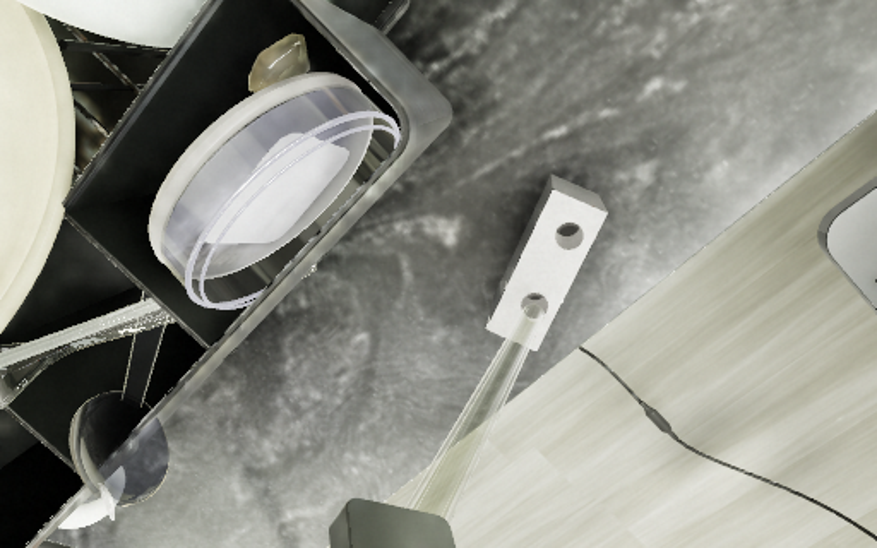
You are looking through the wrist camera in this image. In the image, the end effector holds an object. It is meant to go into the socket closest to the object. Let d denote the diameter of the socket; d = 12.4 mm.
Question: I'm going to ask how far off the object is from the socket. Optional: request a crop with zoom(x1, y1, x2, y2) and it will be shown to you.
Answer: zoom(450, 220, 630, 400)
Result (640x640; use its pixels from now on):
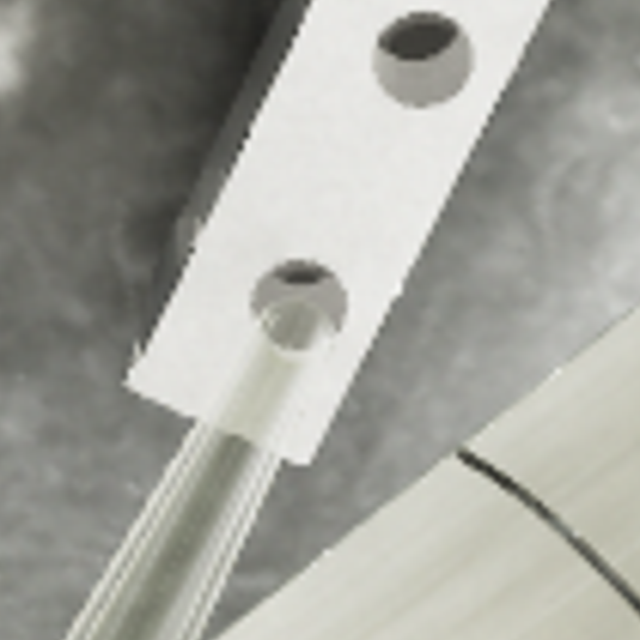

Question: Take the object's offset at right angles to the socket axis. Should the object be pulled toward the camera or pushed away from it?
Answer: pulled

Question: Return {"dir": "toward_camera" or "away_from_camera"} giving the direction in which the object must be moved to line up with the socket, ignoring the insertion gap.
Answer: {"dir": "toward_camera"}

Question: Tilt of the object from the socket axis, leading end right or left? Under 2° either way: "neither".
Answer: Right

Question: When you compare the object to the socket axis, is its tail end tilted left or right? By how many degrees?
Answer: Left, 7°

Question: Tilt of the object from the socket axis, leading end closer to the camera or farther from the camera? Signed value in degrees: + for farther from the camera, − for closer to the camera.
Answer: +4

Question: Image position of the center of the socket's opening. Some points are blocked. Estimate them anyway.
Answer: [299, 305]

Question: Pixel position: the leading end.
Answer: [296, 333]

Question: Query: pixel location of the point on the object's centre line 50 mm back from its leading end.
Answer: [227, 462]

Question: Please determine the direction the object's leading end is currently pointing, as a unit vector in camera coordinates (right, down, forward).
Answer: [0.29, -0.21, 0.93]

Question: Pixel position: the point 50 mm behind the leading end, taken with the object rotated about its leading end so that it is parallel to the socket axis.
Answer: [289, 499]

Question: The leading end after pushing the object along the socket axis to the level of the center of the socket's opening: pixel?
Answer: [296, 318]
